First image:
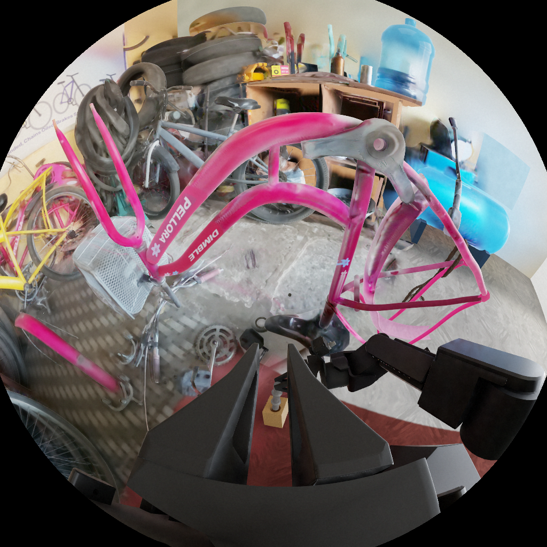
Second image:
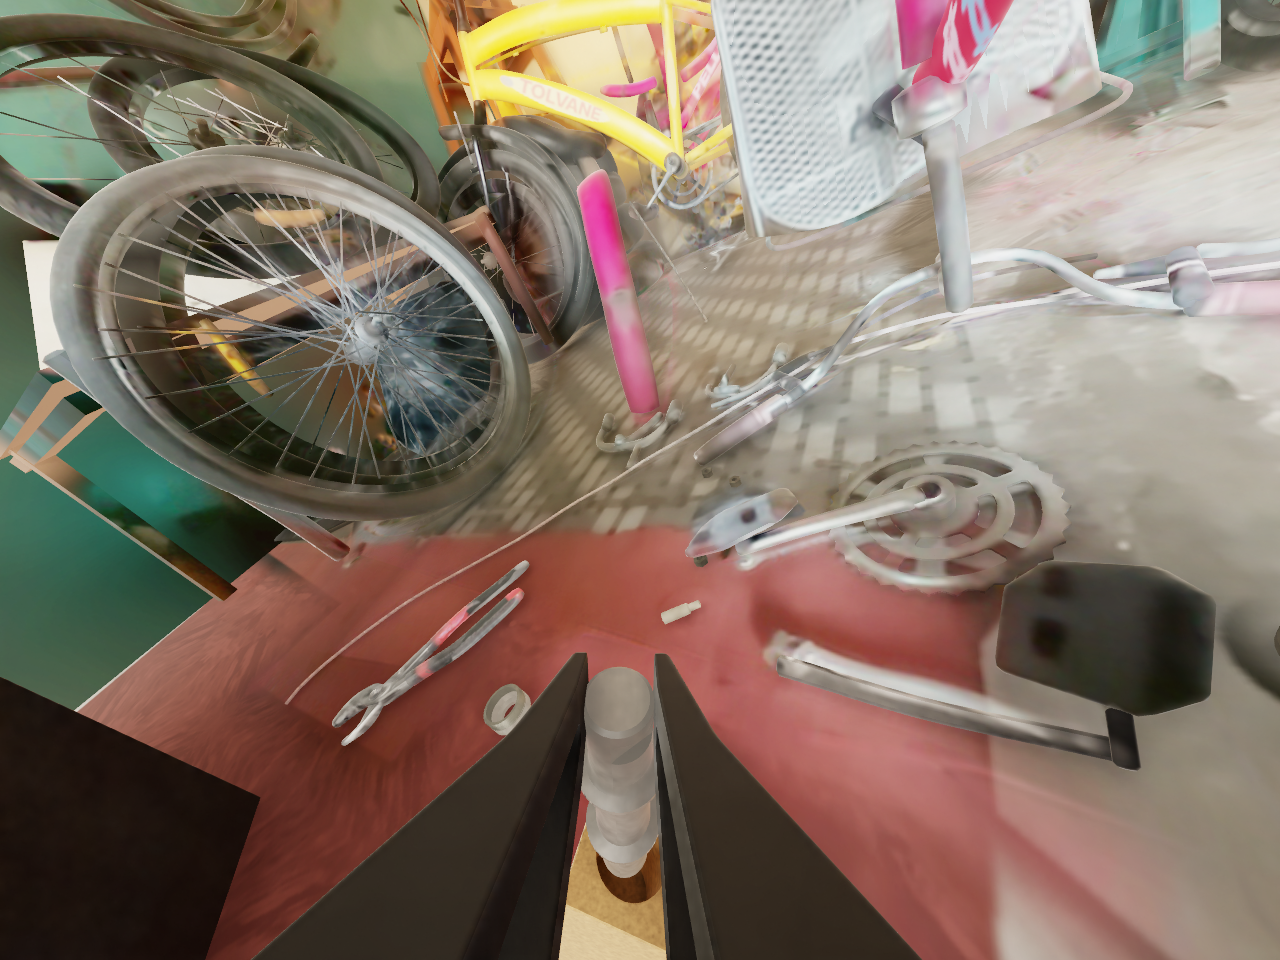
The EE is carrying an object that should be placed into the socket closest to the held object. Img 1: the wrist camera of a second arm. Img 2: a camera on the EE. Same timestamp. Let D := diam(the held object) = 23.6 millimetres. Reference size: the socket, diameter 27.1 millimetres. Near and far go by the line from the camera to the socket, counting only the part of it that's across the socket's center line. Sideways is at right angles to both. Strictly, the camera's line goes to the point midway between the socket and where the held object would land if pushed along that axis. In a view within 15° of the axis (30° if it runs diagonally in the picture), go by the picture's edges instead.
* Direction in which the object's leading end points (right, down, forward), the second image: [-0.01, 0.81, 0.59]
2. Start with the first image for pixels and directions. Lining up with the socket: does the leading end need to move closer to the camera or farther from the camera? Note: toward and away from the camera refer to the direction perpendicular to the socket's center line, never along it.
Farther
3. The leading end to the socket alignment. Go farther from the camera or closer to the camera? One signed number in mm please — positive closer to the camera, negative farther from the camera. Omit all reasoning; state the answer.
-4.0
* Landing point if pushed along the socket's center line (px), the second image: (621, 856)
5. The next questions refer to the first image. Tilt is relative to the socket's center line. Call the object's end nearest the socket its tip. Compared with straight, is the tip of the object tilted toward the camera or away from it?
The tip is tilted 13° away from the camera.
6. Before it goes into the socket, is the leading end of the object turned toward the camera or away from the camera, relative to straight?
away
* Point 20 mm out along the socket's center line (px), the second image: (644, 829)
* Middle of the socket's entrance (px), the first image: (275, 408)
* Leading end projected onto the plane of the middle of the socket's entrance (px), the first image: (275, 409)
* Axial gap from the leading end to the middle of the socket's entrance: 5.7 mm
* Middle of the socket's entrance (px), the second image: (632, 854)
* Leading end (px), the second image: (624, 849)
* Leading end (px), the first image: (275, 407)
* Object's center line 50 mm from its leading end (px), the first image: (276, 397)
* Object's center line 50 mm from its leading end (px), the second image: (622, 794)
